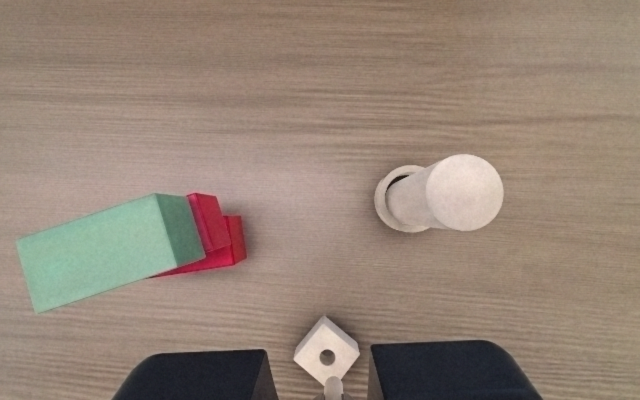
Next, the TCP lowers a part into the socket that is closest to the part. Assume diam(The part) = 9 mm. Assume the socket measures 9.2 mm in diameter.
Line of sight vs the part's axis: 19 degrees
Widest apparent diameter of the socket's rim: 16 px
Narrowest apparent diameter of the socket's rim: 16 px

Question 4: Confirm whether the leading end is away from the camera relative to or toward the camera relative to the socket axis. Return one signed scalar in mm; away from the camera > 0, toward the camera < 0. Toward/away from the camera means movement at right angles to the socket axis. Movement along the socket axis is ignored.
-0.9

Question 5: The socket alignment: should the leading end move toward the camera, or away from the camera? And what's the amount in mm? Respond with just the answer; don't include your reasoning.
Away, 0.9 mm
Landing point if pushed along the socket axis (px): (332, 356)
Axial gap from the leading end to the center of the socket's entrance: 32.9 mm
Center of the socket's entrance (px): (327, 357)

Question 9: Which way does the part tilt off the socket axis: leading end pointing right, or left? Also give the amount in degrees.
Right, 1 degree

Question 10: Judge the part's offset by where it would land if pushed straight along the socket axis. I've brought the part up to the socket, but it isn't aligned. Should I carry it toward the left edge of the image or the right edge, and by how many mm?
The left edge, 3.3 mm

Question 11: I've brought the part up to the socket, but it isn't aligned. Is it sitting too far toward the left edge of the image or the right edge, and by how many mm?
The right edge, 3.3 mm
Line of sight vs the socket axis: 24 degrees
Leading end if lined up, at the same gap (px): (327, 387)
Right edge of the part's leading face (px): (342, 385)
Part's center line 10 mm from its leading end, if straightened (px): (333, 397)
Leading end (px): (333, 385)

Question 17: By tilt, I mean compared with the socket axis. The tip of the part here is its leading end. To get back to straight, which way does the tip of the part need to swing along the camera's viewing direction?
Toward the camera
